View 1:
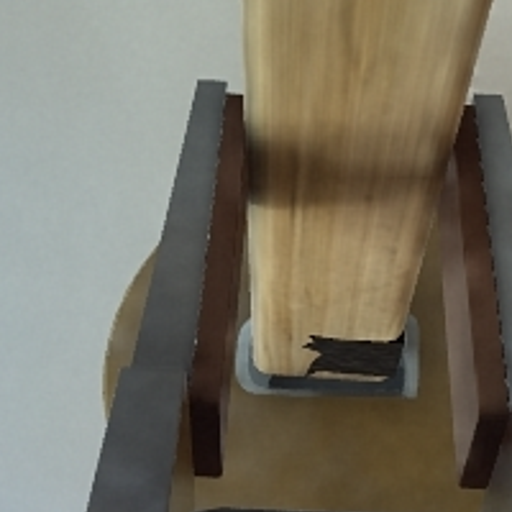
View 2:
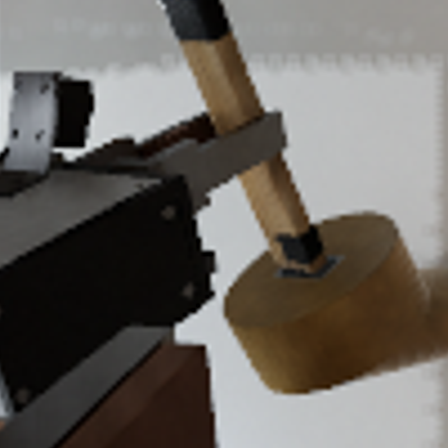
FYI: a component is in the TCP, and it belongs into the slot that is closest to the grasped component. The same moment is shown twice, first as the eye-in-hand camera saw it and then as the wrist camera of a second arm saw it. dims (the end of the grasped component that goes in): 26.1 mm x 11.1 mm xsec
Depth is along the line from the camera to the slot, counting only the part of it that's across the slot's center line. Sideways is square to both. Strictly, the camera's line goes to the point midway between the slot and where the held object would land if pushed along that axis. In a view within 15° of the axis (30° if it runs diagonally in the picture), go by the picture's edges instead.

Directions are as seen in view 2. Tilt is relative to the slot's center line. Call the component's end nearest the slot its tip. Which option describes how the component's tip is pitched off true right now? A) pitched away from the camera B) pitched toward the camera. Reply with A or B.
A

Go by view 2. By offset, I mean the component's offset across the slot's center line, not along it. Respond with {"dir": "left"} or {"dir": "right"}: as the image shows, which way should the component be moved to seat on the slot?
{"dir": "right"}

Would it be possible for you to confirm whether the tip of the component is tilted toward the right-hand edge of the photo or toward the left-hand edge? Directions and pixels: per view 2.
It is tilted toward the left-hand edge.
